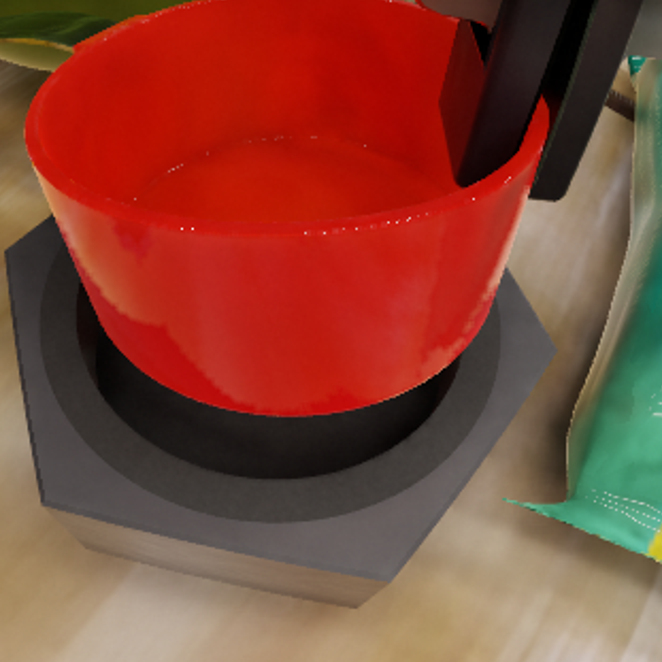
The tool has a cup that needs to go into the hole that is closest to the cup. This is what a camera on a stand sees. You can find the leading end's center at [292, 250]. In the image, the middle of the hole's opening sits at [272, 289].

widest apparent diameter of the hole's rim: 390 px
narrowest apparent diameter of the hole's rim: 318 px
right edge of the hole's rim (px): [465, 308]
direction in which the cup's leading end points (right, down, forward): [0.10, 0.57, 0.82]
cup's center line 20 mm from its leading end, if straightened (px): [300, 165]
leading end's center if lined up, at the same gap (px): [275, 241]
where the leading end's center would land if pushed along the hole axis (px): [287, 297]

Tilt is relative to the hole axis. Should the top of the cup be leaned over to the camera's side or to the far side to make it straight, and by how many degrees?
To the camera's side, 7 degrees.

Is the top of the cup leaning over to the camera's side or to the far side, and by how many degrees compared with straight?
To the far side, 7 degrees.

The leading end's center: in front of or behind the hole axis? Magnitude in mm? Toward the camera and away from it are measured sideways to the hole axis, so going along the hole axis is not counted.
1.6 mm in front

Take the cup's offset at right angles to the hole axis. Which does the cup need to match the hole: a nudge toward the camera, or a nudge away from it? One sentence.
It needs a nudge away from the camera.

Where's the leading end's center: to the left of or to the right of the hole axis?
right

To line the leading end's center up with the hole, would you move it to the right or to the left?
left
